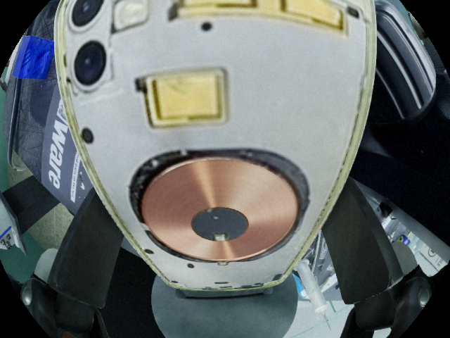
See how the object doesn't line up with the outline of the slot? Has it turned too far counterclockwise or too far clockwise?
clockwise

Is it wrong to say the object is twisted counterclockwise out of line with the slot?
Yes

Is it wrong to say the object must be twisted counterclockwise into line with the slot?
No

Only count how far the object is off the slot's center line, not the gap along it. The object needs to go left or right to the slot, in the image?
Left

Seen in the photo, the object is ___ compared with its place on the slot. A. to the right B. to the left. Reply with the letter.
A
